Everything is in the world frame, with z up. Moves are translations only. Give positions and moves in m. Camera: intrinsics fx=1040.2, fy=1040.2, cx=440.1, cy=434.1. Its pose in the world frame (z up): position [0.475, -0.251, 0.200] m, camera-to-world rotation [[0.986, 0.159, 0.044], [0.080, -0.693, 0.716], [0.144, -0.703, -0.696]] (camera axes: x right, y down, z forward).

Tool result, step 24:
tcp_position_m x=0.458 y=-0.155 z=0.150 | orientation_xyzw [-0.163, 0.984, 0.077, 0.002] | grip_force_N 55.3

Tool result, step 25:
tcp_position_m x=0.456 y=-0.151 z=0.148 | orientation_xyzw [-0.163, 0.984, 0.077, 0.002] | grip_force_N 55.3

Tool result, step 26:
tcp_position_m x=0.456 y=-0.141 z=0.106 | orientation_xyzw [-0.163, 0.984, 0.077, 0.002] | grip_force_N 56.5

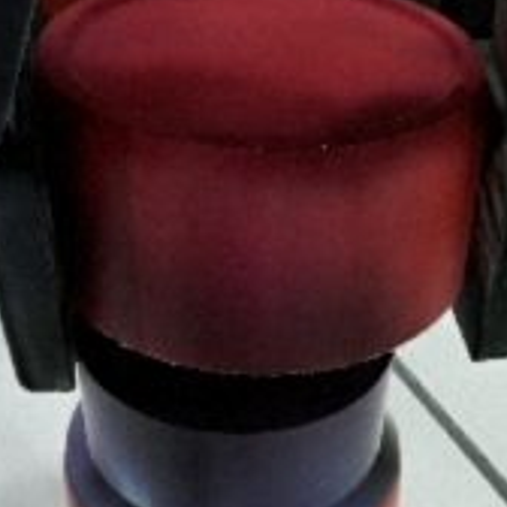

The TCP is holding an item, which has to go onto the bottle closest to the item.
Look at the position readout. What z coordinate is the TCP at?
0.106
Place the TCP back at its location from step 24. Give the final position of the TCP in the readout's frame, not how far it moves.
x=0.458 y=-0.155 z=0.150
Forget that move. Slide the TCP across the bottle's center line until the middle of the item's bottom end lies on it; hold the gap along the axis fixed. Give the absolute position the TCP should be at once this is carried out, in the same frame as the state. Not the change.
x=0.453 y=-0.145 z=0.106
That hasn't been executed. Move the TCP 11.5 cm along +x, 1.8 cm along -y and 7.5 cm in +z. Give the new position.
x=0.571 y=-0.159 z=0.181
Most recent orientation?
[-0.163, 0.984, 0.077, 0.002]
